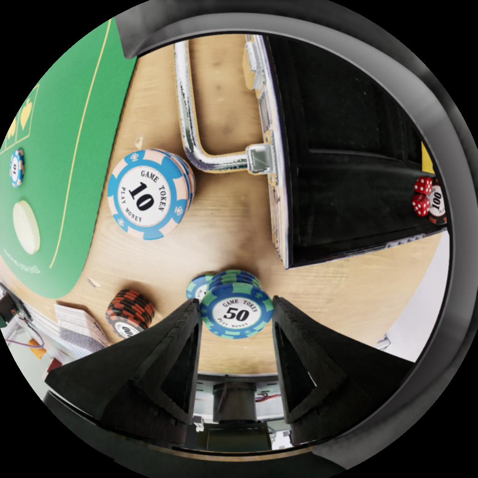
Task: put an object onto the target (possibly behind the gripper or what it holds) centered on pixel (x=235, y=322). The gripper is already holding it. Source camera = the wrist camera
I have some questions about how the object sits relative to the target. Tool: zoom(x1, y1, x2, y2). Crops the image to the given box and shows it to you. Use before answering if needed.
zoom(130, 200, 310, 380)
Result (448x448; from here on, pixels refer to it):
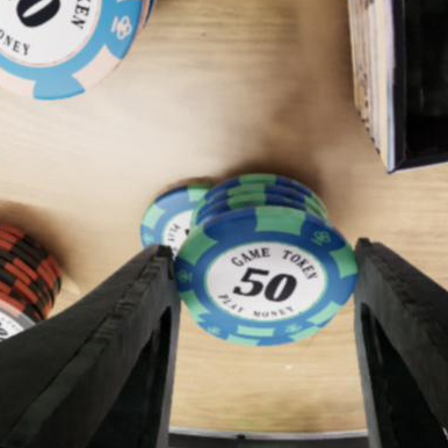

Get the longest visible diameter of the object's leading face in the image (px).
180 px

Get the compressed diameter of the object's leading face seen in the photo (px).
123 px

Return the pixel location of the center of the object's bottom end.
[265, 274]

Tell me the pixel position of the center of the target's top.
[263, 305]

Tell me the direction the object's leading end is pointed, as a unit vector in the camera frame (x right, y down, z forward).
[-0.03, -0.40, 0.92]

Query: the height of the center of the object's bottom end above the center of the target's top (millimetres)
4.3 mm

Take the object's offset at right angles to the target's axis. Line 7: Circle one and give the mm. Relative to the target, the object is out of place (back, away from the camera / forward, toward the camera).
Forward, toward the camera, 16.5 mm

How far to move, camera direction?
16.5 mm away from the camera.

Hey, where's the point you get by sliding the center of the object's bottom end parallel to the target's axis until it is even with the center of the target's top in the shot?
[265, 261]

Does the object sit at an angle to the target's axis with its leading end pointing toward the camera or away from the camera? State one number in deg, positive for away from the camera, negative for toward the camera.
+1
